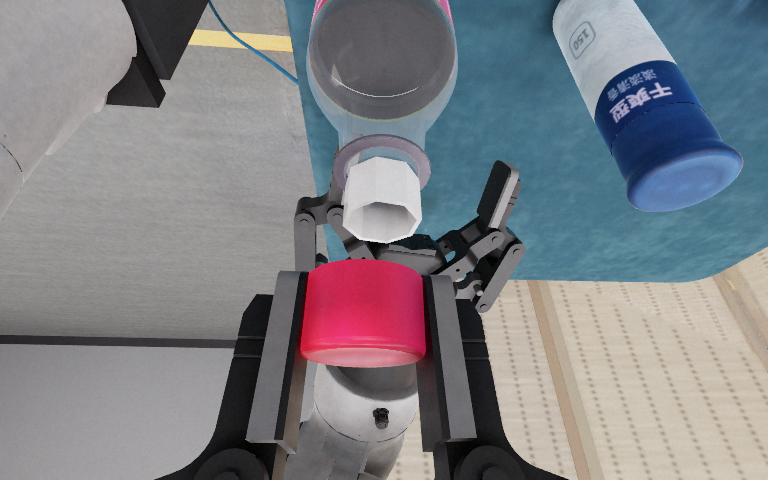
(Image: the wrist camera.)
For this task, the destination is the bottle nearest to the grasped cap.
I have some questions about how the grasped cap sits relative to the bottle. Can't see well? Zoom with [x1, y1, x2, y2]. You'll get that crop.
[110, 50, 450, 390]
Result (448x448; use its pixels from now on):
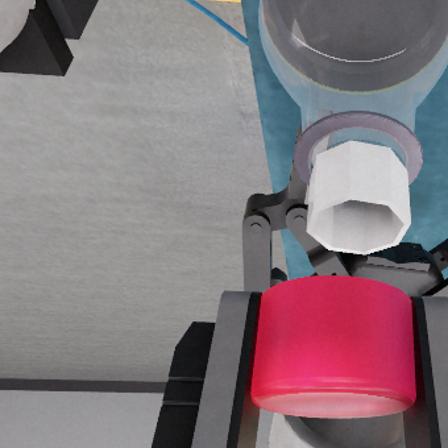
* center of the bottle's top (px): (357, 227)
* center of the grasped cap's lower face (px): (336, 307)
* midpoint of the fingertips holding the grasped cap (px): (335, 344)
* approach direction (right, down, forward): [0.00, -0.85, 0.53]
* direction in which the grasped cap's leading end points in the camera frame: [0.01, -0.89, 0.46]
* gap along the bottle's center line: 23.1 mm
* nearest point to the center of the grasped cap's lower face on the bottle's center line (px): (357, 319)
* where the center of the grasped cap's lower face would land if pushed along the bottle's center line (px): (339, 212)
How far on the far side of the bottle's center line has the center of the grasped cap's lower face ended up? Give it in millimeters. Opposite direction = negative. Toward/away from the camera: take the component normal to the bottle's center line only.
-5.9
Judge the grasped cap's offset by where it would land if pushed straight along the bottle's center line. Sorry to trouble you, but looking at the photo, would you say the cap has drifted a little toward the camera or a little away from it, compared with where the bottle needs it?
toward
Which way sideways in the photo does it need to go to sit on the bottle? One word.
right
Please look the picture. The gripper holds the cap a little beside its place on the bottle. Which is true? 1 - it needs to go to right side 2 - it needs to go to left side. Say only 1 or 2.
1
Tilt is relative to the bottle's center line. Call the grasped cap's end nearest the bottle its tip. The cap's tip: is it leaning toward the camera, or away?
toward
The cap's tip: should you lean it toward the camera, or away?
away
